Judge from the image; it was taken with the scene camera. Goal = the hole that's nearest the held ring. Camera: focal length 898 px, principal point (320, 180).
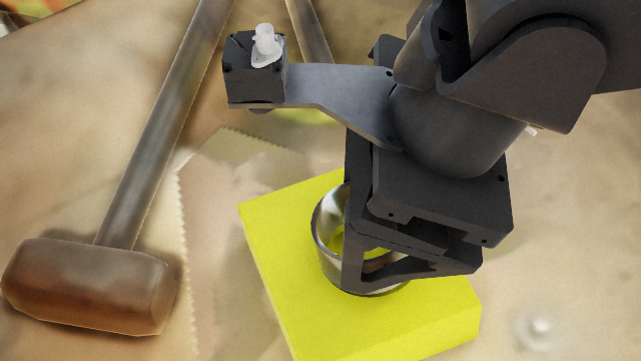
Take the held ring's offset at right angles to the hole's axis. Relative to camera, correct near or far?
Far
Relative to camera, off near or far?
Near
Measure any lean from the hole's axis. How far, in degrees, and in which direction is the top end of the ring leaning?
4° to the left
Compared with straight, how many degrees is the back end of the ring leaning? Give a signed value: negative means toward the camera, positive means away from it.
+4°
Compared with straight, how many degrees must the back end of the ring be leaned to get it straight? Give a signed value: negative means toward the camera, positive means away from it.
-4°
